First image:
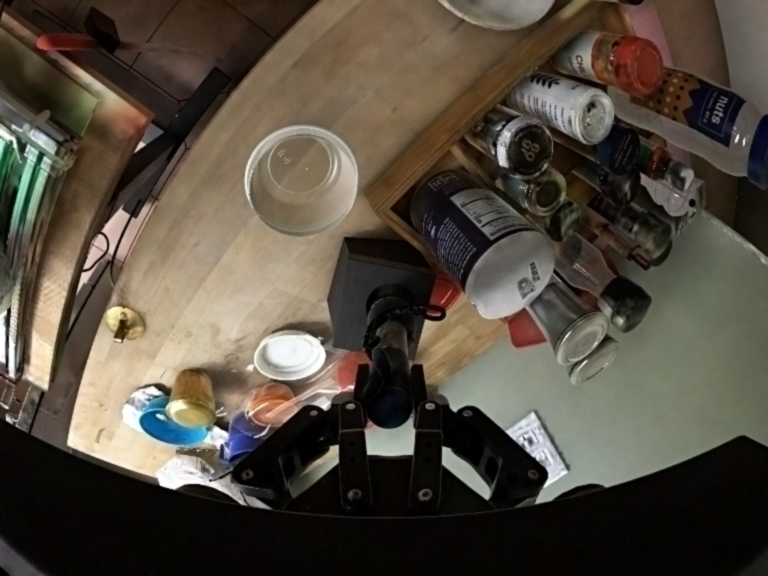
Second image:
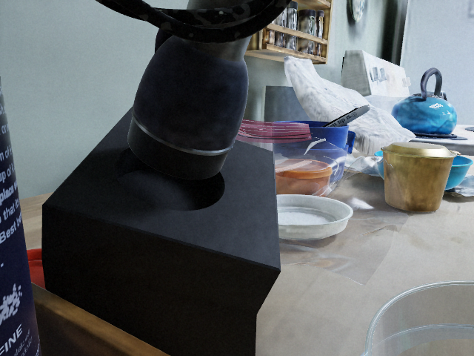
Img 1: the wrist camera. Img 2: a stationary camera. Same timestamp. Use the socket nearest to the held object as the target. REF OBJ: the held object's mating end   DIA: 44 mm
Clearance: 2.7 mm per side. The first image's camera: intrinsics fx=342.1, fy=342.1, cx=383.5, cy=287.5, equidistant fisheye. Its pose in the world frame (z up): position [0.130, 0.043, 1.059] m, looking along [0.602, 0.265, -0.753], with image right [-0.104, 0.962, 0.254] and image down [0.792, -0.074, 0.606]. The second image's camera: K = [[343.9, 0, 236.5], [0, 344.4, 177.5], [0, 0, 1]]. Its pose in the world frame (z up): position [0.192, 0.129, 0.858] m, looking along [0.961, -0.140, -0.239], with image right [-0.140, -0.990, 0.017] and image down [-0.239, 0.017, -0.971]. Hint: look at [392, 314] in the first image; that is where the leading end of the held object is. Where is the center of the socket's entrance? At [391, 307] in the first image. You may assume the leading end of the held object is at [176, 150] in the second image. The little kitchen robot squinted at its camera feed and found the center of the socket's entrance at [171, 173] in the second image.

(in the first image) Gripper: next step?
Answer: Swing the held object's rear end 4° to the right, pivoting on its leading end. Move the held object 3.1 mm toward the viewer. Then guide it straight in.
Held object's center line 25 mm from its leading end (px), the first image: [391, 324]
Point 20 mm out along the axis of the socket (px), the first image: [392, 315]
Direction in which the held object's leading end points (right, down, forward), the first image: [0.03, -0.29, 0.96]
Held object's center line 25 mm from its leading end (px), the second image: [193, 98]
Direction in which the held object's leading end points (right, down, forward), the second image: [-0.36, 0.79, 0.50]
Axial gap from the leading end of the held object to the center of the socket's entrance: 10.3 mm
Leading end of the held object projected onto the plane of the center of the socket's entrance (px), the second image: [171, 169]
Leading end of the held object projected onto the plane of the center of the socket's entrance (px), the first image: [391, 310]
